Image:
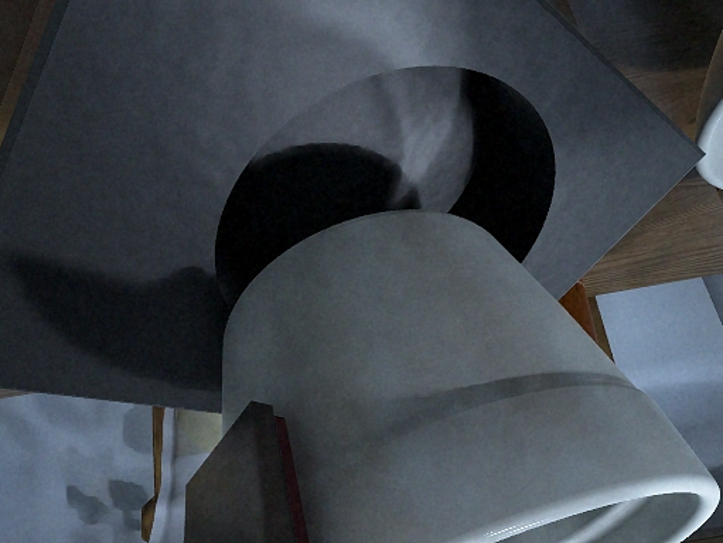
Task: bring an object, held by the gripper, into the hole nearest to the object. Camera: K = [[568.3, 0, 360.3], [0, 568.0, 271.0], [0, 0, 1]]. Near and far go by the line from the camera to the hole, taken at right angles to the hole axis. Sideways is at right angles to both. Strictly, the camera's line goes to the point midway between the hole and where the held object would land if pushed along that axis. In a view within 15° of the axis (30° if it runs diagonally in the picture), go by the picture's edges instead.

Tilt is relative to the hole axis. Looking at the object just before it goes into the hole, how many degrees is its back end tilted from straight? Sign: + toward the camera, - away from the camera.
-3°

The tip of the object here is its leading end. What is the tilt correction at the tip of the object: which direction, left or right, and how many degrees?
Left, 3°

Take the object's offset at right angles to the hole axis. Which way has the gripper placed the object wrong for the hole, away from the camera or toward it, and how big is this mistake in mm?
Away from the camera, 16.1 mm.

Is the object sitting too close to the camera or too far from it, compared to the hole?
Too far

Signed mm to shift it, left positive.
-14.1 mm
